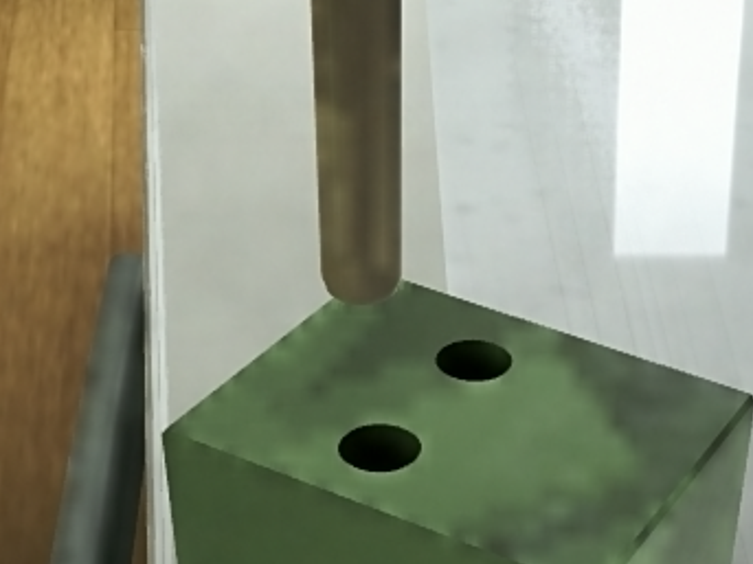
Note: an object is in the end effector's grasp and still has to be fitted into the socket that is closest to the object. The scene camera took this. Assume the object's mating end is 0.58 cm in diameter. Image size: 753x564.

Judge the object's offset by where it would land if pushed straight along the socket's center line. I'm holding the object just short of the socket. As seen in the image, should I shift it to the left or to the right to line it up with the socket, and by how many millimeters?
To the right, 1.1 mm
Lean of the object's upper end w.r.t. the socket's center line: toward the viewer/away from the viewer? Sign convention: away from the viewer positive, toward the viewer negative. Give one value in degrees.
0
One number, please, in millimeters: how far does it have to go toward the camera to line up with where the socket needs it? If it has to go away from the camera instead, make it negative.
-3.8 mm
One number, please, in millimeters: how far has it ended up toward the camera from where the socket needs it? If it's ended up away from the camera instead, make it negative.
+3.8 mm
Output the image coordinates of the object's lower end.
(361, 292)
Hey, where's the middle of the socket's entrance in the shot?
(379, 447)
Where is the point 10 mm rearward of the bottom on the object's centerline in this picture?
(359, 166)
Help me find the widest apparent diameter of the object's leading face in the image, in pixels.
79
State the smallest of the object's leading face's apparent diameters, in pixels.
41
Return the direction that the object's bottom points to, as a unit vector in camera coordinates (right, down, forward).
[-0.08, 0.77, 0.63]
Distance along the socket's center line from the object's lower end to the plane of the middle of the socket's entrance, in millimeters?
16.8 mm
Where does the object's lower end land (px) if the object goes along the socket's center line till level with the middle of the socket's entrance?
(367, 475)
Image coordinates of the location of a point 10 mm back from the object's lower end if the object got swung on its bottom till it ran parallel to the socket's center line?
(358, 166)
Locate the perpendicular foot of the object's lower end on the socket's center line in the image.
(375, 265)
